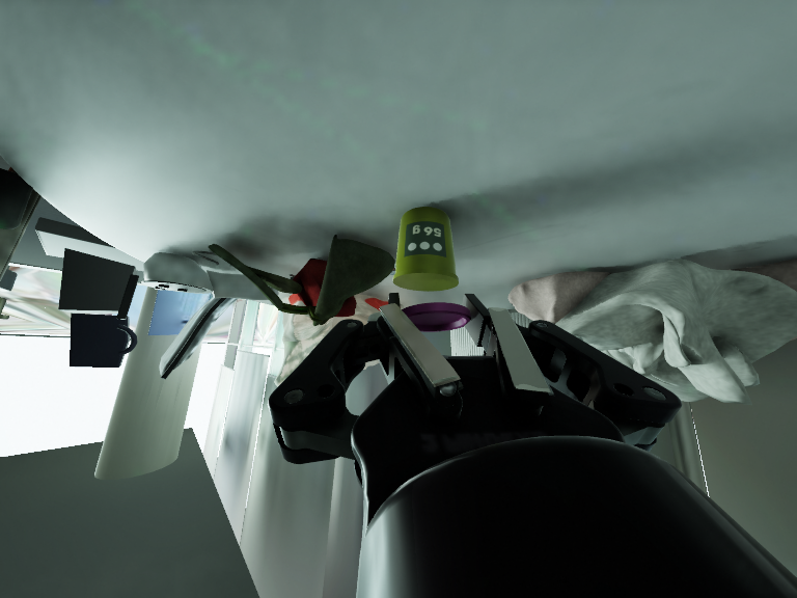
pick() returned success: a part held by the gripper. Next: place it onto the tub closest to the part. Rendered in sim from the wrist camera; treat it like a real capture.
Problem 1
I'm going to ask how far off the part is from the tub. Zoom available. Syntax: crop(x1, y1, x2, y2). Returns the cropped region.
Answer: crop(350, 210, 520, 380)
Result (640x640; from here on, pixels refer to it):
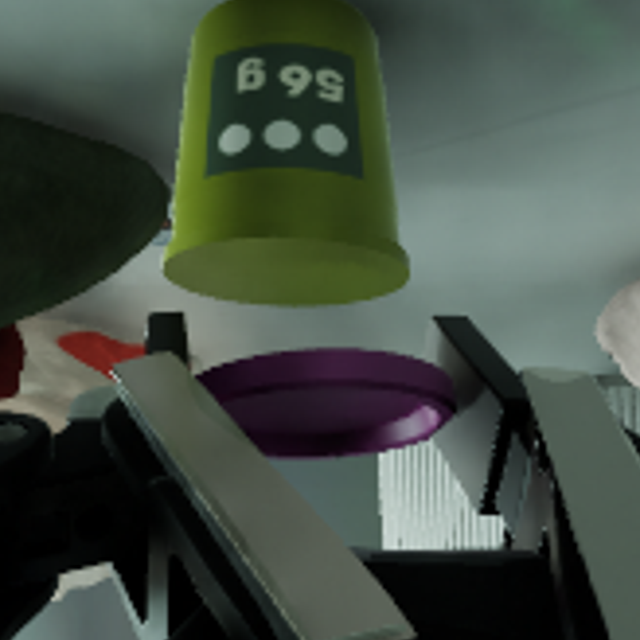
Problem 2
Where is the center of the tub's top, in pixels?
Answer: [284, 276]
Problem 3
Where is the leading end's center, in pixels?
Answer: [313, 395]
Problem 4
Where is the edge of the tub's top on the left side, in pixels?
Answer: [161, 273]
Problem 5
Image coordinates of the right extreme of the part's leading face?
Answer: [452, 390]
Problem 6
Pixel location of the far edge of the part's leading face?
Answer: [311, 430]
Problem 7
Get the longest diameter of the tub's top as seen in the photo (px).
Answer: 248 px
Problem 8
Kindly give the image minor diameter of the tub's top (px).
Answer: 69 px
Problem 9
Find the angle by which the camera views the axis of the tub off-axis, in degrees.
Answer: 74°
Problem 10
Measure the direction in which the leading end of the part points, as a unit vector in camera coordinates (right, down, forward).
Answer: [0.00, -0.93, 0.37]
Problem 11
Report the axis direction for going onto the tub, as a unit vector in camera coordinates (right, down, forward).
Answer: [0.06, -0.98, 0.20]
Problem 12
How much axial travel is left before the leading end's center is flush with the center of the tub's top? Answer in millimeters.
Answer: 22.3 mm
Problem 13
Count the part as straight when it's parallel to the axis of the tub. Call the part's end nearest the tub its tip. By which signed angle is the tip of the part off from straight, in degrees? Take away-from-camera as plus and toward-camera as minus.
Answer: +9°
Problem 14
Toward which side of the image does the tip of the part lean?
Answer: Left
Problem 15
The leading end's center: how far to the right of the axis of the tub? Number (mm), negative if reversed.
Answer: 6.1
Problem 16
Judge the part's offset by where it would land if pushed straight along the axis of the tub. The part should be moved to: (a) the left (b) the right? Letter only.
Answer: a
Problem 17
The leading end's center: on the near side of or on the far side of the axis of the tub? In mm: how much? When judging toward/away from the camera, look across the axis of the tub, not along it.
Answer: Unclear from this view: probably between 1.0 mm to the near side and 11.0 mm to the far side. I'd look again from closer, or from another side.
